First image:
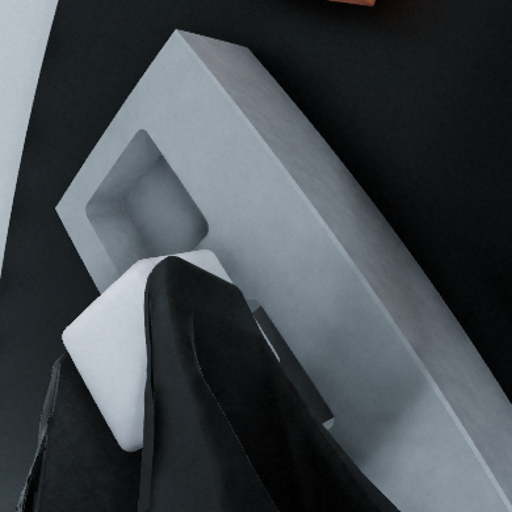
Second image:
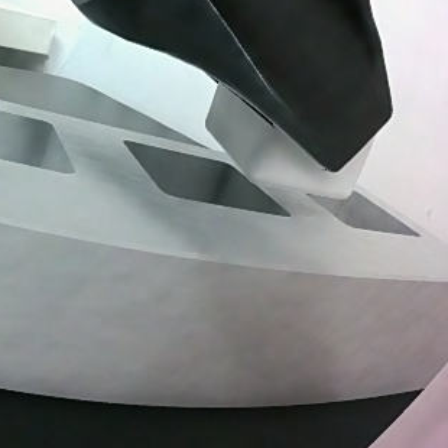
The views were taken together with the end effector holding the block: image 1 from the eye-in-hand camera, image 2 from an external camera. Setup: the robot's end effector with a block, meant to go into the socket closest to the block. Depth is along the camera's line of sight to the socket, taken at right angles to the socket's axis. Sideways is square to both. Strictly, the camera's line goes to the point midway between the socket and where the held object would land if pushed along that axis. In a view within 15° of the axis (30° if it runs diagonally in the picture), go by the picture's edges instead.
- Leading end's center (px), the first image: [203, 337]
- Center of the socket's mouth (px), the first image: [246, 391]
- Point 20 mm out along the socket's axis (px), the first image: [195, 420]
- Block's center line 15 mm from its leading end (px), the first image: [165, 351]
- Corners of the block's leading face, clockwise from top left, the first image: [134, 315], [213, 246], [286, 362], [193, 418]
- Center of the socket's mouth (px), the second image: [203, 176]
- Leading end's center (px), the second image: [272, 165]
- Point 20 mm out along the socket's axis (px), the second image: [229, 98]
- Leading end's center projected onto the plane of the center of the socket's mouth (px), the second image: [261, 193]
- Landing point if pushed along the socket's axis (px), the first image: [222, 330]
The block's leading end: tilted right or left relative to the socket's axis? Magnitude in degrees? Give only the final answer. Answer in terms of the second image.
2° left
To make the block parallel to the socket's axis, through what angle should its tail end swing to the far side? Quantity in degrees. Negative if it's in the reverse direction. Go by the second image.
6
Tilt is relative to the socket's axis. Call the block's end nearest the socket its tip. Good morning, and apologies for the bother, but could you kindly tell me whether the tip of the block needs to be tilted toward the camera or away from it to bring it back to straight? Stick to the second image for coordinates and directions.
Toward
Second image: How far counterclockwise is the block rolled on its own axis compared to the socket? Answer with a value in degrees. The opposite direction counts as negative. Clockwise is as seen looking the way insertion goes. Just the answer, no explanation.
-2
